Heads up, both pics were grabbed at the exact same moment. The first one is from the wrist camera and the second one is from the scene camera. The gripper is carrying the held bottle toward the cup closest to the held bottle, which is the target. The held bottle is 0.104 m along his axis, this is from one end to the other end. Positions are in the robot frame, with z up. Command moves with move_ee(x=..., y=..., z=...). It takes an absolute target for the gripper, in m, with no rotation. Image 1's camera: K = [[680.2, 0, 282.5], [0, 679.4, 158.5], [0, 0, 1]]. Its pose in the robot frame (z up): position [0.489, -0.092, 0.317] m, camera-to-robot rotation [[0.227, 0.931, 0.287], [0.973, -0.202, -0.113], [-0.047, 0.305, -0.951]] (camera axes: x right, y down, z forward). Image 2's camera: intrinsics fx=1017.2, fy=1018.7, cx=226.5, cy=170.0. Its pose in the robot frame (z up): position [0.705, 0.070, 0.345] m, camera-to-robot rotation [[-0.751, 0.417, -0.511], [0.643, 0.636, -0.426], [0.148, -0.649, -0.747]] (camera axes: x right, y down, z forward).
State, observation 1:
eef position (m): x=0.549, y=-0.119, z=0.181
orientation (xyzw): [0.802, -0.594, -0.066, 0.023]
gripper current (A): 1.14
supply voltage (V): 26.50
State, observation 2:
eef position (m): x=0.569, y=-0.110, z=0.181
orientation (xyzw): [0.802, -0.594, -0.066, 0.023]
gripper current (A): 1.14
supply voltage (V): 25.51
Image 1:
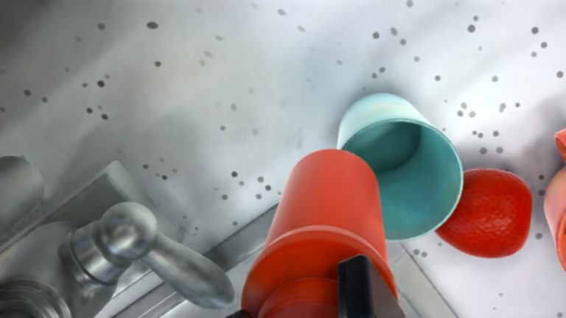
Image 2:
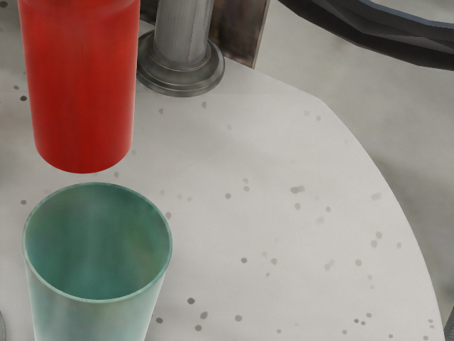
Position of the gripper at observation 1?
x=0.549, y=-0.119, z=0.181
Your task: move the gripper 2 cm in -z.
move_ee(x=0.569, y=-0.110, z=0.161)
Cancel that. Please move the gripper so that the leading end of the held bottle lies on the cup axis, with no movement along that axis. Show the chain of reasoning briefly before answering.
Now at x=0.569, y=-0.110, z=0.181
Move by x=0.009, y=0.023, z=0.000
x: 0.569 + 0.009 = 0.578
y: -0.110 + 0.023 = -0.087
z: 0.181 + 0.000 = 0.181
Answer: move_ee(x=0.578, y=-0.087, z=0.181)
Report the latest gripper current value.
1.14 A
